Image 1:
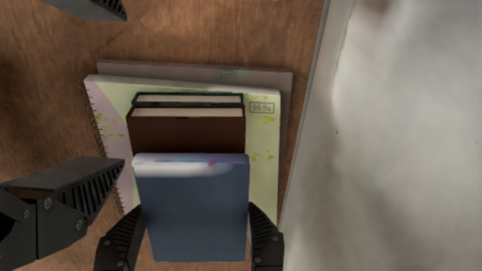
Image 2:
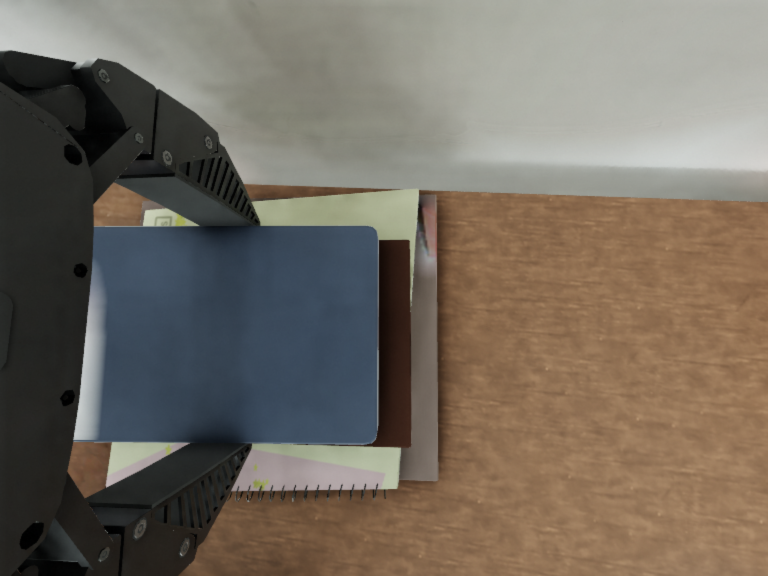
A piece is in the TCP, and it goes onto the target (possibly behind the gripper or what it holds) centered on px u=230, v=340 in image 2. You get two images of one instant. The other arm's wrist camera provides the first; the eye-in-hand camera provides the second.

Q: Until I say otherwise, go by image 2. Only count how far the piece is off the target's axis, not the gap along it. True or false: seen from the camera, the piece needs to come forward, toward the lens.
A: False

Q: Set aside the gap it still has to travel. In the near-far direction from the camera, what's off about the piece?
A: It's too near the camera.

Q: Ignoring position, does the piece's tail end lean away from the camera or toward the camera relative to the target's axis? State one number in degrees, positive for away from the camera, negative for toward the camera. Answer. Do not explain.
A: -4

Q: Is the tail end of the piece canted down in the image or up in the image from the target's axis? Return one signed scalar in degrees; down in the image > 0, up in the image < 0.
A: 1

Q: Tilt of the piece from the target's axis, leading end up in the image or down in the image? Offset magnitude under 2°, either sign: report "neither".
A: neither
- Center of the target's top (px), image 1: x=192, y=198
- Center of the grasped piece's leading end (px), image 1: x=197, y=209
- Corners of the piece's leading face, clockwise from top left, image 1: x=134, y=152, x=250, y=152, x=245, y=252, x=155, y=253
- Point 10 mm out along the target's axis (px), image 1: x=191, y=205
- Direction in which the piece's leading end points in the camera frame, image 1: [-0.02, -0.58, 0.81]
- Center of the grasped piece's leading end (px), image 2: x=233, y=330
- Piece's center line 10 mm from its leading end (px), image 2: x=224, y=331
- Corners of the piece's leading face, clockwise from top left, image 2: x=98, y=231, x=379, y=231, x=378, y=436, x=82, y=434
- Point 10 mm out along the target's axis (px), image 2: x=220, y=341
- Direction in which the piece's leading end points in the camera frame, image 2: [0.02, 0.09, 1.00]
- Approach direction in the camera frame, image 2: [0.08, 0.10, 0.99]
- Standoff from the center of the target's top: 0.93 cm
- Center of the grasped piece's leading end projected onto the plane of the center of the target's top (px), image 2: x=242, y=330
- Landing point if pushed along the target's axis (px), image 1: x=197, y=202
